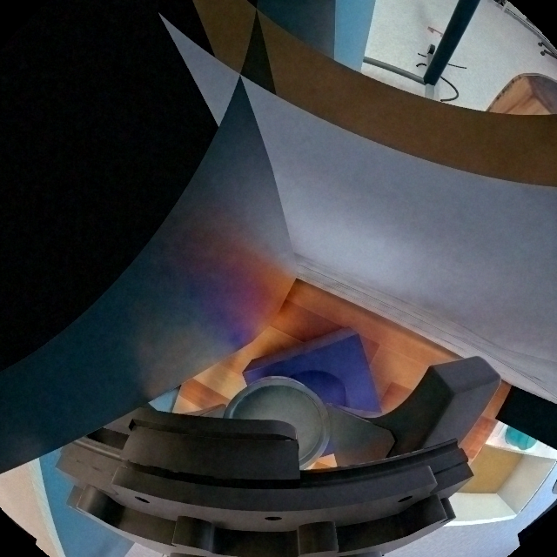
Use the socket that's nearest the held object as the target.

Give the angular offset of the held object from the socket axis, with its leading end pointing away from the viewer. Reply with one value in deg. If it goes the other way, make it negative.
+12.6
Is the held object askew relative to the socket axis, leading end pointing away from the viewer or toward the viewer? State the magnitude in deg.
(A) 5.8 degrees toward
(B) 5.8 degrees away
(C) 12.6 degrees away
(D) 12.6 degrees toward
C
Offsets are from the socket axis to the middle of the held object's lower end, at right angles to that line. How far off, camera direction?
1.5 mm too close to the camera.
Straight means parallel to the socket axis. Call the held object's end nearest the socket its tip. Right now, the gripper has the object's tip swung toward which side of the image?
Left
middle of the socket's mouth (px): (311, 405)
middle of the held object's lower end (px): (276, 416)
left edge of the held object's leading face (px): (233, 413)
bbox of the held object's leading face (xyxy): [233, 375, 319, 454]
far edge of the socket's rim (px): (308, 437)
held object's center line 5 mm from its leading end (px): (276, 418)
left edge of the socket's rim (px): (272, 403)
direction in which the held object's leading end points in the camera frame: [-0.01, 0.27, 0.96]
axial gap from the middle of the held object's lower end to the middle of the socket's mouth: 25.0 mm
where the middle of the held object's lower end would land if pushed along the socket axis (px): (279, 402)
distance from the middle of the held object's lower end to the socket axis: 26.3 mm
